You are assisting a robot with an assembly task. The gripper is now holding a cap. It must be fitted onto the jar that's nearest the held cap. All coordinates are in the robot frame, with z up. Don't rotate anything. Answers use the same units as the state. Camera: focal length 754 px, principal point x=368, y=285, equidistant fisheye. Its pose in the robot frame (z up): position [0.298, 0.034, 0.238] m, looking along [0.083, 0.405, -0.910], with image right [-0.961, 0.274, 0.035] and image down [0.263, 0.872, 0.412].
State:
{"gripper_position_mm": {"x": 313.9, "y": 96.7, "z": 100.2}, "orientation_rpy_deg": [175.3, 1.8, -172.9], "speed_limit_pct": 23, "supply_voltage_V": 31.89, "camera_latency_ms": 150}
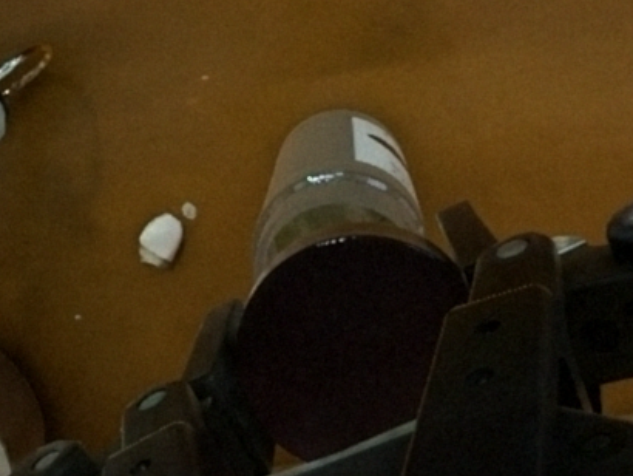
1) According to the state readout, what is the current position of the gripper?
{"x": 313.9, "y": 96.7, "z": 100.2}
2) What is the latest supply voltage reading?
31.89 V
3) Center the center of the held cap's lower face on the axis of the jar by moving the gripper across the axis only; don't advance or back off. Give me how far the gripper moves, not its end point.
{"x": 4.1, "y": -0.5, "z": 0.0}
